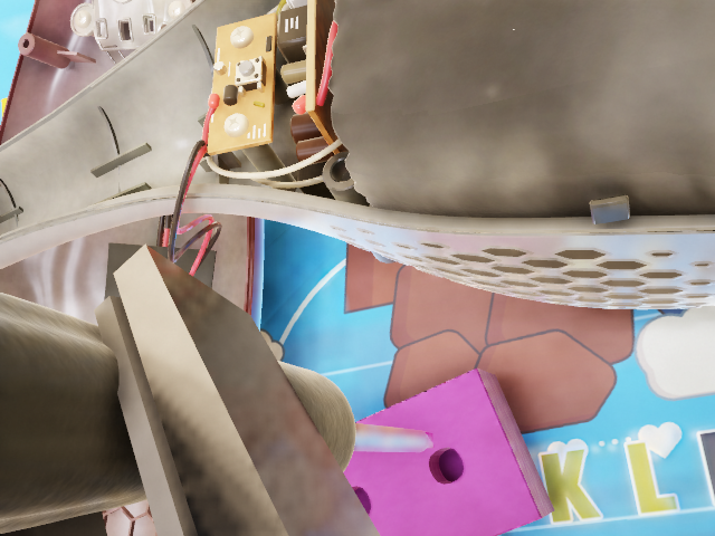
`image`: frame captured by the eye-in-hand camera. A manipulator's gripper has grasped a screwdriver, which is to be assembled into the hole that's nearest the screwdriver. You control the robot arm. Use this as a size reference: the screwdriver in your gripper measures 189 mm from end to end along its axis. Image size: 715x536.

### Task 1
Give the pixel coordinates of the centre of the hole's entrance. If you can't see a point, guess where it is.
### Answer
[446, 465]

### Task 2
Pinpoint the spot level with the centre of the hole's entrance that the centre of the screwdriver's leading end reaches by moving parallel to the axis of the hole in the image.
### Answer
[457, 441]

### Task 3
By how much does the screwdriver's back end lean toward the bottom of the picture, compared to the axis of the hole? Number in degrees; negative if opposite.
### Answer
-1

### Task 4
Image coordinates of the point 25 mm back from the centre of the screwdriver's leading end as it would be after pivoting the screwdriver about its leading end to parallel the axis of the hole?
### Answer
[398, 441]

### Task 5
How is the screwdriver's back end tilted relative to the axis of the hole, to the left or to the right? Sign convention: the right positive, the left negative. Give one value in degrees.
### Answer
0

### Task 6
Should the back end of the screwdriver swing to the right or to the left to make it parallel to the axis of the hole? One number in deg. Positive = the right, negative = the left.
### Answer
0

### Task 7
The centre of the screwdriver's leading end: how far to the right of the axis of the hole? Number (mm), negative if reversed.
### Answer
+3

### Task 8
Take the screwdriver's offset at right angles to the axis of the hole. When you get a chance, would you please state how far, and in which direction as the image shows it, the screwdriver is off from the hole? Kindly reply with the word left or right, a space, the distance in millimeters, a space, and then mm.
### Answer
right 3 mm

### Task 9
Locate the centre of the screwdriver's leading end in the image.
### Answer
[431, 441]

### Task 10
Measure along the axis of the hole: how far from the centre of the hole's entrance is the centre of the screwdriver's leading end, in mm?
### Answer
Hard to tell from nearly end-on: probably 15 to 38 mm. A look from the side would settle it.

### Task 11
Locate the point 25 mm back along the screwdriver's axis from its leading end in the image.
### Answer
[399, 439]

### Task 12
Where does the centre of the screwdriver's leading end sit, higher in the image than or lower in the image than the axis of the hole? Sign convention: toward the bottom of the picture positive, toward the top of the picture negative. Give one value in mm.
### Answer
-6

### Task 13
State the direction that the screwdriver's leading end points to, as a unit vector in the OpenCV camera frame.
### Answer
[0.34, 0.21, 0.92]
